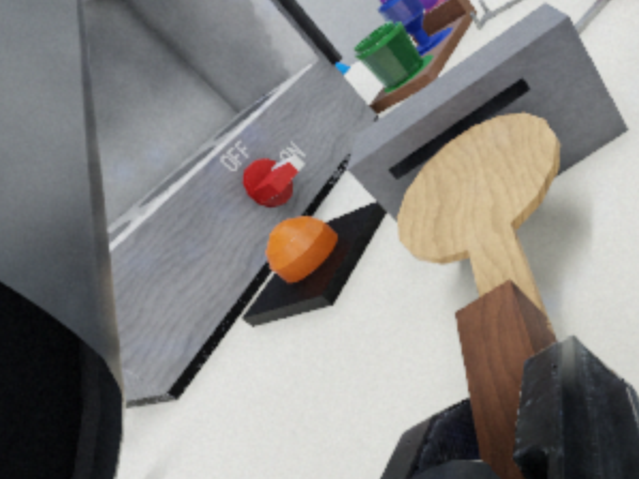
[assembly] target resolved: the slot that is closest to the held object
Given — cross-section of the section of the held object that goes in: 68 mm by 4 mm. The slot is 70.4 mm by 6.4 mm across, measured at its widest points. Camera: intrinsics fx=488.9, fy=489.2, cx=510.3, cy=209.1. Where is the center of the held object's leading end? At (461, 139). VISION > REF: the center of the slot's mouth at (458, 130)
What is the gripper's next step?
Tilt the held object's back end 2 degrees left and 7 degrees to the near side, pivoting on its leading end. Move the held object 2 mm to the near side. Then slide it straight in.
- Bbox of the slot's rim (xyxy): [387, 76, 530, 180]
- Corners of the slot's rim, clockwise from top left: (387, 169), (523, 76), (530, 89), (397, 180)
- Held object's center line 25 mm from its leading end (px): (470, 170)
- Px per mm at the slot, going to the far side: 2.2
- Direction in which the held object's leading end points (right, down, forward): [-0.22, -0.58, 0.78]

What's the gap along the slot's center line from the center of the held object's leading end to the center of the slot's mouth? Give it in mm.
Can't tell exactly at this size: about 0 to 22 mm. A closer look would help.
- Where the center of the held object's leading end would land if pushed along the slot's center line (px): (460, 135)
